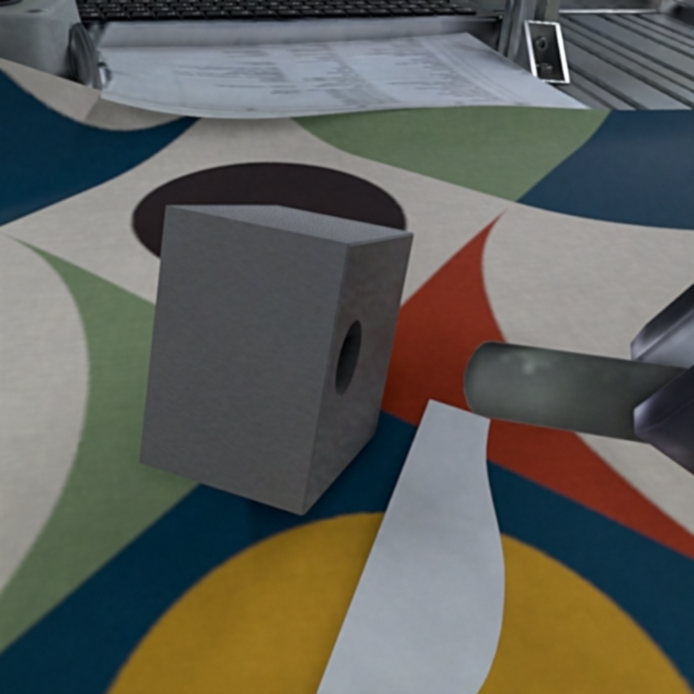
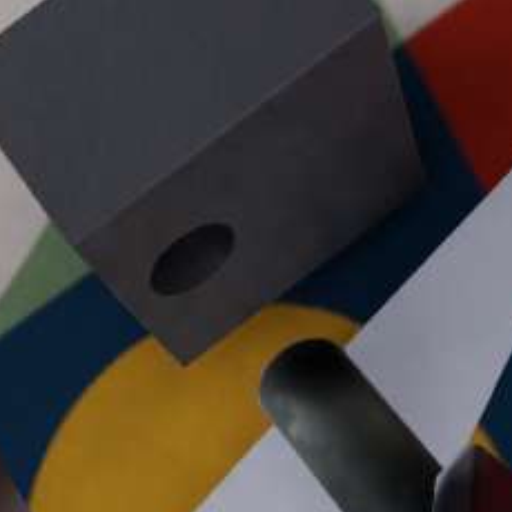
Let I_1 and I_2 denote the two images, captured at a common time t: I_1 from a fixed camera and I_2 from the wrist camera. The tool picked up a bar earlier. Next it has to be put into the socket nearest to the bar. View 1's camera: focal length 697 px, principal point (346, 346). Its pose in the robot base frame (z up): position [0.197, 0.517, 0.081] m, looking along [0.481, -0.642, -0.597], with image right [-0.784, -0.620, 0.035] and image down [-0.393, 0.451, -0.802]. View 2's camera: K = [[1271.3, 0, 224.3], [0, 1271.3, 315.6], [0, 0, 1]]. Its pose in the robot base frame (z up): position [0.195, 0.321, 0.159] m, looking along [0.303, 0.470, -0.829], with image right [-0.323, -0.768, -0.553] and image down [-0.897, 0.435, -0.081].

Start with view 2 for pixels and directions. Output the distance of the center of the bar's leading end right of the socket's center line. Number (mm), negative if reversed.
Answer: 2.1
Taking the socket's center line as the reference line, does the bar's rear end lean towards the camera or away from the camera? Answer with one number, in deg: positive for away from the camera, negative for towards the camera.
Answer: -5.3
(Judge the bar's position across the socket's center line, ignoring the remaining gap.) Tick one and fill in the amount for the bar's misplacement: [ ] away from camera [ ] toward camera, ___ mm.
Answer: Toward camera, 1.9 mm
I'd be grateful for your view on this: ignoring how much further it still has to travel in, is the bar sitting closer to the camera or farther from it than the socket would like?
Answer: closer
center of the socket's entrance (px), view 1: (348, 358)
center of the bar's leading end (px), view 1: (464, 375)
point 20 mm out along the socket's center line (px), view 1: (438, 380)
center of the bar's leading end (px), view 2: (285, 359)
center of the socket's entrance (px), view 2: (192, 260)
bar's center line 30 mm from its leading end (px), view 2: (402, 502)
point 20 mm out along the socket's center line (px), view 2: (260, 348)
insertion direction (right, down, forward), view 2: [-0.55, -0.72, 0.43]
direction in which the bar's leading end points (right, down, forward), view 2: [-0.53, -0.67, 0.52]
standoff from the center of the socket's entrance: 24.9 mm
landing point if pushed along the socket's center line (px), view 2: (199, 247)
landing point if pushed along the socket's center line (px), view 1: (353, 347)
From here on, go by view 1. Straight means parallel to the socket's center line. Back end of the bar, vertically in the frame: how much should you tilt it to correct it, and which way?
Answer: 5.4°, down
